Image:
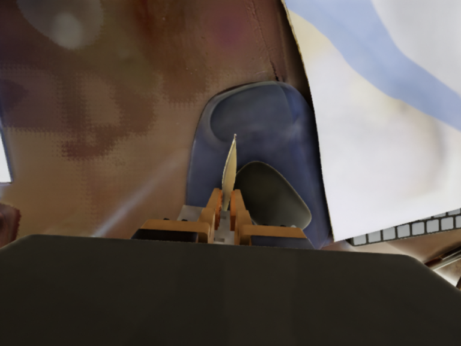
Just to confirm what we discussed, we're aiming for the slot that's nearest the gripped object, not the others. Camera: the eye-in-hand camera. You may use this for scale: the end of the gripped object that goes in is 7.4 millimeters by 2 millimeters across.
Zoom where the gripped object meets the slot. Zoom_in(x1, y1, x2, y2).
zoom_in(170, 160, 270, 260)
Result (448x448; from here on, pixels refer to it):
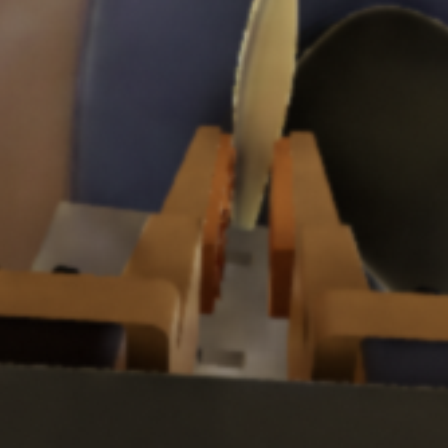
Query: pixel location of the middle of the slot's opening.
(233, 257)
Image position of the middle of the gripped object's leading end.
(242, 226)
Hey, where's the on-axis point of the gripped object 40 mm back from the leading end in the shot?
(268, 54)
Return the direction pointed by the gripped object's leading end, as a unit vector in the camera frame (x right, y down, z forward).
[-0.13, 0.86, 0.49]
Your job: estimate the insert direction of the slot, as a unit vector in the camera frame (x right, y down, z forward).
[-0.13, 0.81, 0.57]
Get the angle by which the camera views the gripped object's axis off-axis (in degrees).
46 degrees
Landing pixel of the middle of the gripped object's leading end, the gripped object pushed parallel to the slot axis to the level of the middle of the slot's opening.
(237, 257)
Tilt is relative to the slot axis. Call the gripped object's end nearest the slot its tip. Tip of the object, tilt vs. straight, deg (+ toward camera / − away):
5°
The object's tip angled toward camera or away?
toward
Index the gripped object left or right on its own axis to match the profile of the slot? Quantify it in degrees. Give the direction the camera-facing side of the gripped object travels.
Left, 7 degrees
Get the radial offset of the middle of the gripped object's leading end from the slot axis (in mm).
0.9 mm
